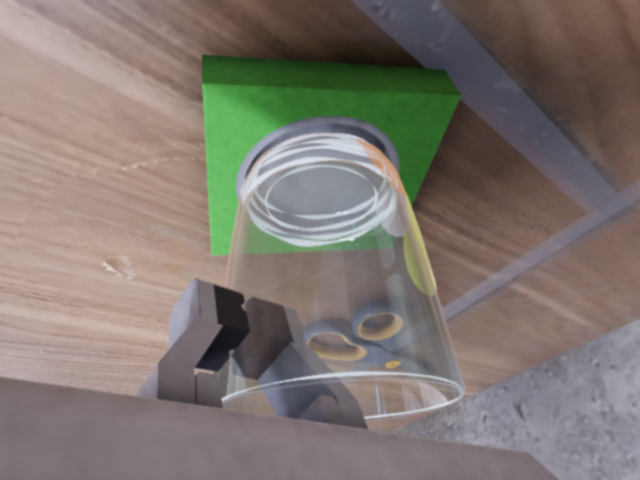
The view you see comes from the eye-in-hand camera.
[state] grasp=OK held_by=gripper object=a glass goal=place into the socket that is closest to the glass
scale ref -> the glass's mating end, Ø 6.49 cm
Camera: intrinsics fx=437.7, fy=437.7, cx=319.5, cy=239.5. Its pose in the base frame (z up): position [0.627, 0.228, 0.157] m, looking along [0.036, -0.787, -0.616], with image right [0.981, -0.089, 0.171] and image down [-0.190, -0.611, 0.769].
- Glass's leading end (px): (320, 178)
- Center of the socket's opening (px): (319, 185)
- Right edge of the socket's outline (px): (392, 166)
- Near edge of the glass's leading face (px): (307, 130)
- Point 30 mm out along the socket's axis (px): (332, 237)
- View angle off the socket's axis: 45°
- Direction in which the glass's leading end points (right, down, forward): [-0.06, -0.86, 0.50]
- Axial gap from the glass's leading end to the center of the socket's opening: 6.3 mm
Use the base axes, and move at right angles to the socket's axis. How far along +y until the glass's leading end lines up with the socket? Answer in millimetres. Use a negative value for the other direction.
-10.2
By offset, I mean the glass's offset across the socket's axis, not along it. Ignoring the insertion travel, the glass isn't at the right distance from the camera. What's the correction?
Move it farther from the camera.
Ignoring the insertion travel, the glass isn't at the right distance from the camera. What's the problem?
It's too close to the camera.
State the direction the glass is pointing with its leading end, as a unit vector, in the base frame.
[0.12, 0.14, -0.98]
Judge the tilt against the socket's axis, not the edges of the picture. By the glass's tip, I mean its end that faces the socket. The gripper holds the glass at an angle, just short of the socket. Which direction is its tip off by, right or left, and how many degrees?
Right, 8 degrees
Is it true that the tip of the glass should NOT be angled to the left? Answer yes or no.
no
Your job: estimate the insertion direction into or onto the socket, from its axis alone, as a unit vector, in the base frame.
[0.00, 0.00, -1.00]
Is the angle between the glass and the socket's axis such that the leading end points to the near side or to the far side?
Near side
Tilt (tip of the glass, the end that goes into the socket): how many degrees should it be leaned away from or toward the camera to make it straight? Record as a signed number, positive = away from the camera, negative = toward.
8°
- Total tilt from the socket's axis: 11°
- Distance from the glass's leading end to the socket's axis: 10.2 mm
